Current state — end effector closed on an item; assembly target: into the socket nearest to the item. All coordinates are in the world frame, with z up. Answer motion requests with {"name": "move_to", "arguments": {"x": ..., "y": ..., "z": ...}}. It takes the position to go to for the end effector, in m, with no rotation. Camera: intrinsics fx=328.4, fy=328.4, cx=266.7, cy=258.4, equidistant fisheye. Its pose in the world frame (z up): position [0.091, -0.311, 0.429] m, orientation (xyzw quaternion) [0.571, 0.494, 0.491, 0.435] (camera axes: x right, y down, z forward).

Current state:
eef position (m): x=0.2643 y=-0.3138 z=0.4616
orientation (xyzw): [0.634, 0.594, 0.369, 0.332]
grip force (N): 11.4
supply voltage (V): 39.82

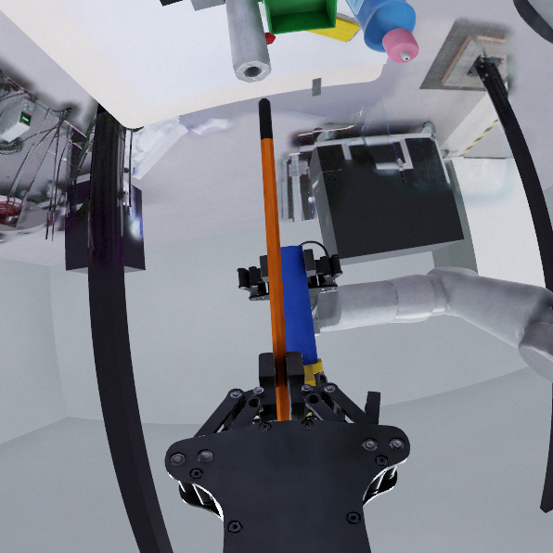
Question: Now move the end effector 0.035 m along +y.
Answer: {"name": "move_to", "arguments": {"x": 0.2643, "y": -0.2788, "z": 0.4616}}

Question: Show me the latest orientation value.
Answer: [0.634, 0.594, 0.369, 0.332]

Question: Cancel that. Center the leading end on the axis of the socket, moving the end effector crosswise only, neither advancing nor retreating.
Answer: {"name": "move_to", "arguments": {"x": 0.2703, "y": -0.3175, "z": 0.4616}}
